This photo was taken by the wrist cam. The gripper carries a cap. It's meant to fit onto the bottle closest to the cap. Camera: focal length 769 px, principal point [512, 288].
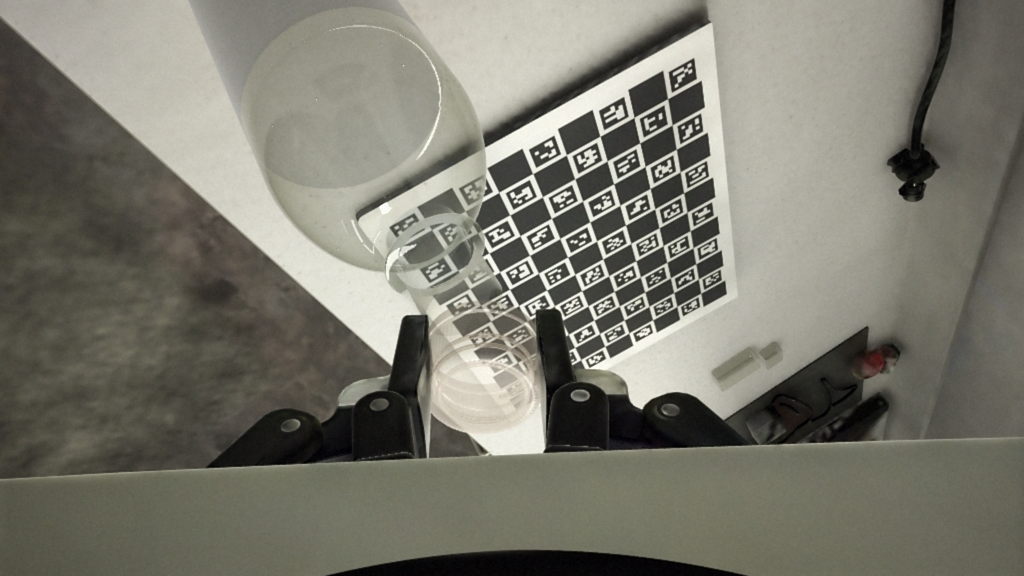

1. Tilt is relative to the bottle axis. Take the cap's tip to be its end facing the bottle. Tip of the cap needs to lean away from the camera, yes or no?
No
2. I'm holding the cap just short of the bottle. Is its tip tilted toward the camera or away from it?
Away from the camera.
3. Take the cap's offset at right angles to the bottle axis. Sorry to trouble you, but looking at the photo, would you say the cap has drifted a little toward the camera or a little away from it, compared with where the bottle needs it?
away
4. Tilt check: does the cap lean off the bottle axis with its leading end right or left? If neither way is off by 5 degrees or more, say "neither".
Right
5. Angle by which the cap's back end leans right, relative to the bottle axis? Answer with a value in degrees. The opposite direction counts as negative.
-19.8
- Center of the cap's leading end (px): [482, 344]
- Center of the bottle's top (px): [438, 261]
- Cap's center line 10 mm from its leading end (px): [482, 370]
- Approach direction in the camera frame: [-0.44, -0.68, 0.58]
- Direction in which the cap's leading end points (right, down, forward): [-0.04, -0.63, 0.77]
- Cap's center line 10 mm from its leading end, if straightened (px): [498, 371]
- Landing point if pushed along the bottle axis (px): [439, 269]
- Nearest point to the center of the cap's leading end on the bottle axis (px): [482, 336]
